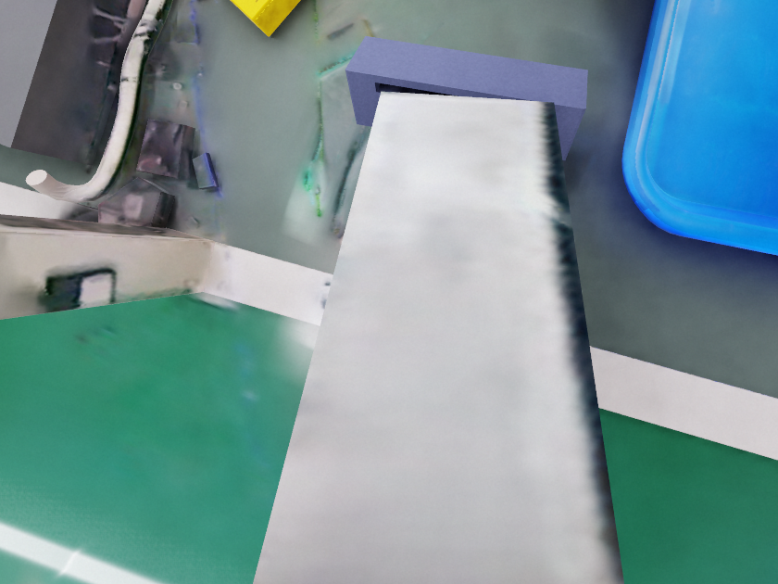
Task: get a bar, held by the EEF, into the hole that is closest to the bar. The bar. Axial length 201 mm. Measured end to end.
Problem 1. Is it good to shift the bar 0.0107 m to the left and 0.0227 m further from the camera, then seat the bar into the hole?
Not yet. Tilt the bar's rear end 8.2° to the left and 3.4° further from the camera, pivoting on its leading end. Then make that move, and push it straight in.

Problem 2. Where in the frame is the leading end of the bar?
[467, 101]

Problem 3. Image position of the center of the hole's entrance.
[445, 98]

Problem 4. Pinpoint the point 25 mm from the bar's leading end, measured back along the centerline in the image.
[464, 138]

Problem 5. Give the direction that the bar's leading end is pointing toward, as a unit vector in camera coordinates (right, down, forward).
[0.07, -0.84, 0.54]

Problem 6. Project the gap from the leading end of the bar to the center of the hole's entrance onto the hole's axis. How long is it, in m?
0.0264 m

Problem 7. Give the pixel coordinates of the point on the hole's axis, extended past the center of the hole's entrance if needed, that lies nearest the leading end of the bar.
[434, 130]

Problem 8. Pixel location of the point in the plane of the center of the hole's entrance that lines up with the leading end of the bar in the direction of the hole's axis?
[477, 68]
